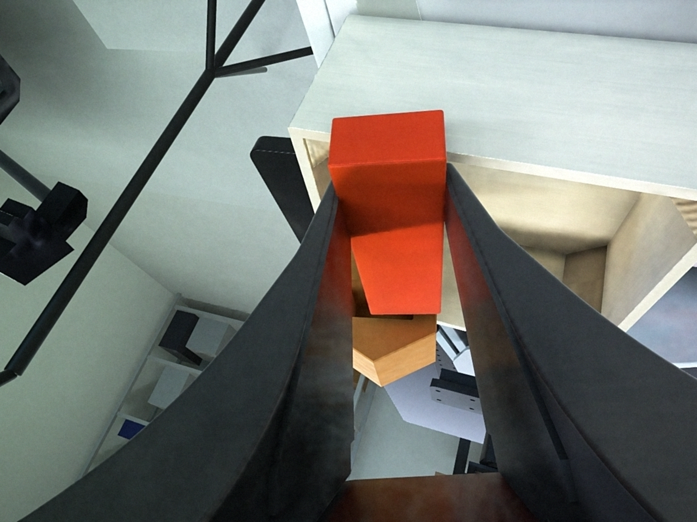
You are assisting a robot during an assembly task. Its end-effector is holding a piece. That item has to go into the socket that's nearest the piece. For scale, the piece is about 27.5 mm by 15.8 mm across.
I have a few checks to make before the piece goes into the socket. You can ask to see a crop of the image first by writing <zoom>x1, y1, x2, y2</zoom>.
<zoom>260, 130, 510, 380</zoom>
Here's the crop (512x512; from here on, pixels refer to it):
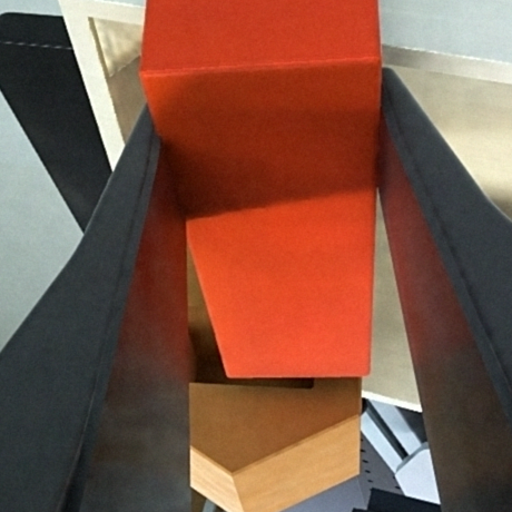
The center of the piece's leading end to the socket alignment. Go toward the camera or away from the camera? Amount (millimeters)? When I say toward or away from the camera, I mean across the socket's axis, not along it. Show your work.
Leading end at (297, 340), socket at (244, 345)
Gap along the axis ≈ 6.0 mm
Pushed straight in, it lands at (298, 353)
Its miss has a component of 16.6 px toward the camera
Scale that way ≈ 4.45 px/mm
Offset = 16.6 / 4.45 = 3.7 mm
Answer: away, 3.7 mm
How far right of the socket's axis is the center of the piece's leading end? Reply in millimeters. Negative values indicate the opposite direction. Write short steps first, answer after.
Leading end at (297, 340), socket at (244, 345)
Gap along the axis ≈ 6.0 mm
Pushed straight in, it lands at (298, 353)
Its miss has a component of 52.5 px right
Scale that way ≈ 4.93 px/mm
Offset = 52.5 / 4.93 = 10.6 mm
Answer: 10.6
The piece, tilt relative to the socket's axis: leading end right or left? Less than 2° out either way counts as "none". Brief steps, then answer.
Leading end at (297, 340)
50 mm back along its center line: (281, 202)
If it were straight, that would be at (281, 197)
The difference has a component of 1.2 px left
At about 6.6 px/mm, that's 1.2 / 6.6 = 0.2 mm
Its rear end leans asin(0.2 / 50) = 0° that way
Answer: none
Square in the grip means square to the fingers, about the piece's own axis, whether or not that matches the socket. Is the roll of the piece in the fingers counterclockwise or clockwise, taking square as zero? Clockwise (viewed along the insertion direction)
clockwise
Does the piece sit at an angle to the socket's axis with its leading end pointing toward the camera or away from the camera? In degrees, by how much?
away, 1°
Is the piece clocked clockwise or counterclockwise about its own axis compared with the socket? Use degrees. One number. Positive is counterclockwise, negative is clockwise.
4
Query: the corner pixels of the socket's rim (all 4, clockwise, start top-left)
(179, 305), (318, 310), (313, 389), (169, 381)
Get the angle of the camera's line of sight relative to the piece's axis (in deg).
25°
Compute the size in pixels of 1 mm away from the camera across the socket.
4.4
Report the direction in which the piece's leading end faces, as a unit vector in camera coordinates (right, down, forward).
[0.15, 0.48, 0.86]
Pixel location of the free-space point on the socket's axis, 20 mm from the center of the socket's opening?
(233, 299)
